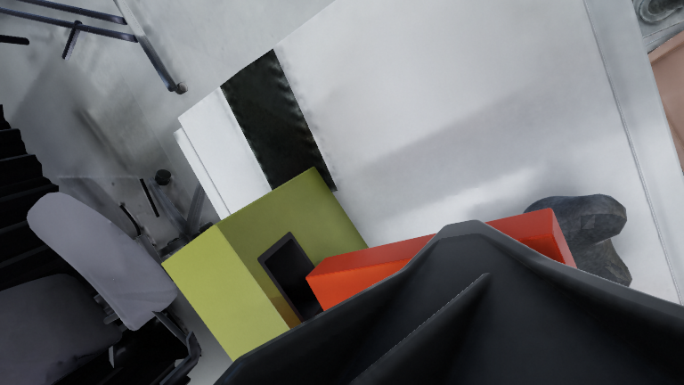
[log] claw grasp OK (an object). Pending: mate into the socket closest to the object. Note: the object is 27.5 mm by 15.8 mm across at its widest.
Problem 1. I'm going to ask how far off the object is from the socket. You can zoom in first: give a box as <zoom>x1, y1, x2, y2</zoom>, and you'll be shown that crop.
<zoom>240, 185, 440, 385</zoom>
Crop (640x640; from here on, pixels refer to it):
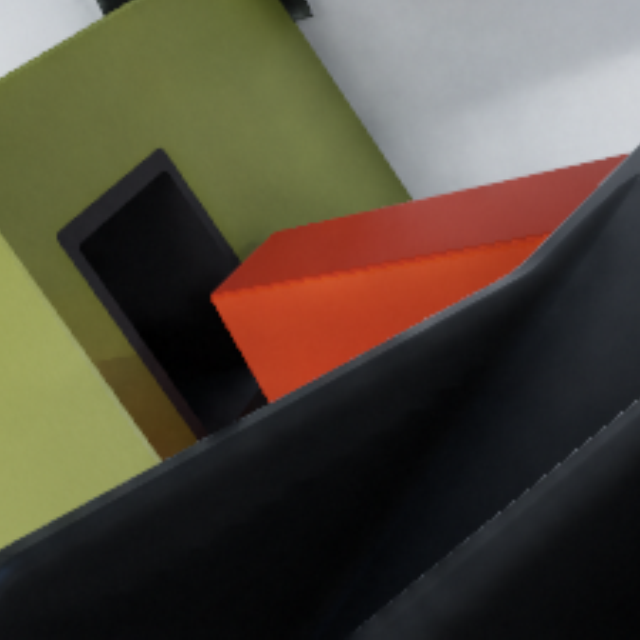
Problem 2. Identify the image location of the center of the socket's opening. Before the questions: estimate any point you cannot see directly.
(190, 300)
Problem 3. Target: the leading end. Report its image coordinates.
(287, 345)
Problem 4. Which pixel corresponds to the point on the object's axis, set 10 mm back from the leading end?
(340, 339)
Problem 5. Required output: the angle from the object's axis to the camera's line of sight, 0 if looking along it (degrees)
45°
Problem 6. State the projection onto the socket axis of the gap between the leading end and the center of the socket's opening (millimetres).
9 mm
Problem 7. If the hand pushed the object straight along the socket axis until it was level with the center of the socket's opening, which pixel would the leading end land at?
(246, 360)
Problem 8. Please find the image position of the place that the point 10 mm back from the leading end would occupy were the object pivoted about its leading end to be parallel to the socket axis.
(340, 326)
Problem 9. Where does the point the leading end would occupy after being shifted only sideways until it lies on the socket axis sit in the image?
(230, 282)
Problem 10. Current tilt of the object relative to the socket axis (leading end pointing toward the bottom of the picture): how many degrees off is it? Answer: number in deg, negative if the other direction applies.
-9
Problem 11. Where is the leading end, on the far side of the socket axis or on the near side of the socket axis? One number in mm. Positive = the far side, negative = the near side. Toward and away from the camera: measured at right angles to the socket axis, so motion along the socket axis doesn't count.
7
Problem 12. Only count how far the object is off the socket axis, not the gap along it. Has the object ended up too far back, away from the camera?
Yes
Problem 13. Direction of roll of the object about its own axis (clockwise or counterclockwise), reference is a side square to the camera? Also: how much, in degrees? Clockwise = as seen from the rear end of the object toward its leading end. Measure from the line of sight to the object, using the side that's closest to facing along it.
counterclockwise, 33°
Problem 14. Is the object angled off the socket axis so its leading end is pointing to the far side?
yes
